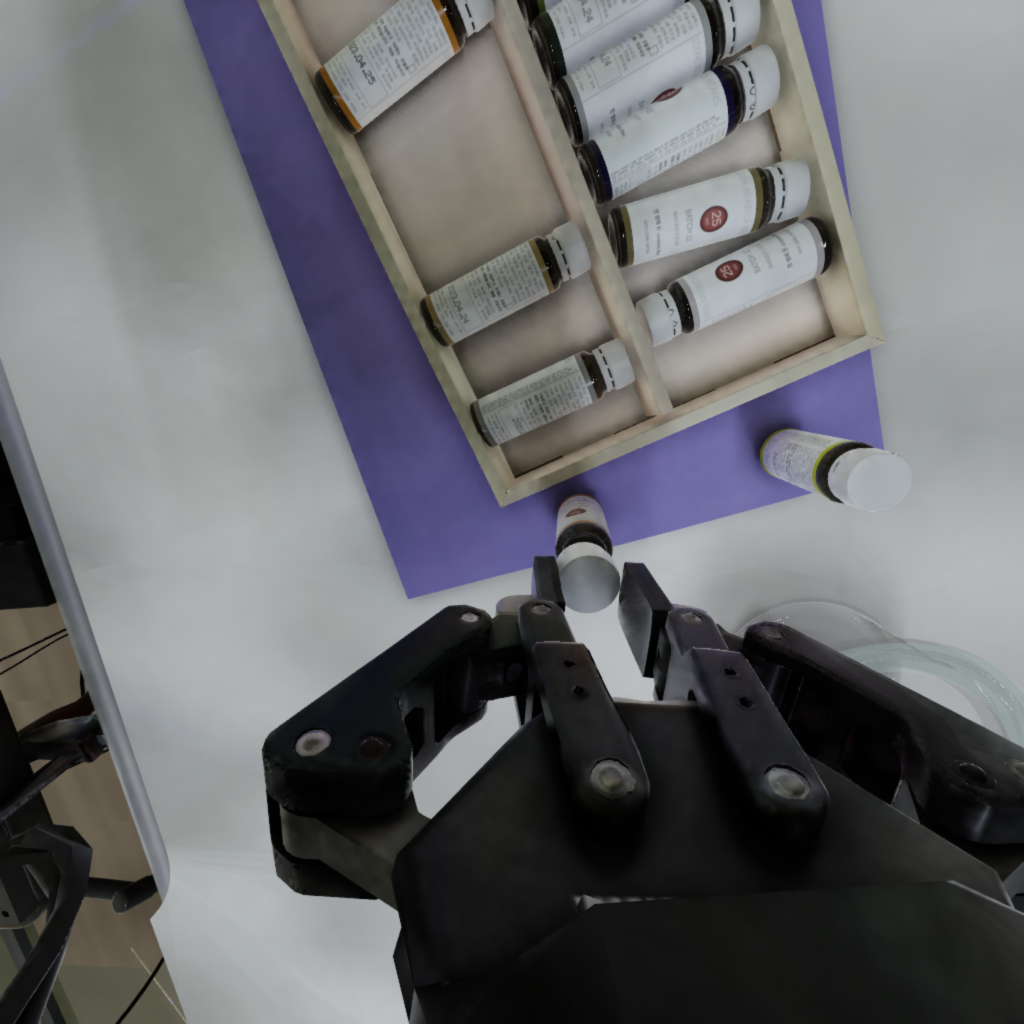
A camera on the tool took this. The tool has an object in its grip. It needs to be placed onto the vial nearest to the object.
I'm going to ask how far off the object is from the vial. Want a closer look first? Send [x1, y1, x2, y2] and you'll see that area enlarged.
[520, 490, 660, 630]
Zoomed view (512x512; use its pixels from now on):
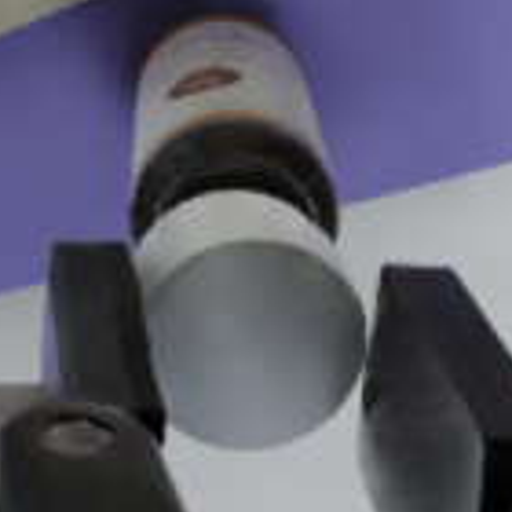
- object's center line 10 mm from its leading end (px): (245, 331)
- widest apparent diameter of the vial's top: 169 px
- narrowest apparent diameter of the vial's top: 155 px
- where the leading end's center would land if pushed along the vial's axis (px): (224, 217)
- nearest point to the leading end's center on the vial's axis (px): (244, 324)
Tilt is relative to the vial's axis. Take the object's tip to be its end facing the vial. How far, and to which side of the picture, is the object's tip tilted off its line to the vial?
6° to the left
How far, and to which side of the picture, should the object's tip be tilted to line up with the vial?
6° to the right
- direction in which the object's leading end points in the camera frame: [0.01, -0.28, 0.96]
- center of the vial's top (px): (237, 249)
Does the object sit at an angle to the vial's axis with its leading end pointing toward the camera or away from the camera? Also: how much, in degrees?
toward, 3°
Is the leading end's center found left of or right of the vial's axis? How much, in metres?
left, 0.0010 m
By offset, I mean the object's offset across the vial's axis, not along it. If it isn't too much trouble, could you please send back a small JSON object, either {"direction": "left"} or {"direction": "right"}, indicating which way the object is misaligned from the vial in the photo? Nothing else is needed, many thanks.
{"direction": "left"}
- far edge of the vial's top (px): (244, 327)
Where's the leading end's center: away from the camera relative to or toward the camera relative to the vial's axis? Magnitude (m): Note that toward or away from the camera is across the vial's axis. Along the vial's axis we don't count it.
toward, 0.0038 m
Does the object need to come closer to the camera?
No.
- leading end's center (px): (230, 289)
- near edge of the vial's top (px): (229, 169)
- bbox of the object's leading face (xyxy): [124, 189, 336, 385]
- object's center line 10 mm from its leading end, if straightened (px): (234, 328)
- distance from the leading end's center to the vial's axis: 0.0039 m
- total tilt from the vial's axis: 6°
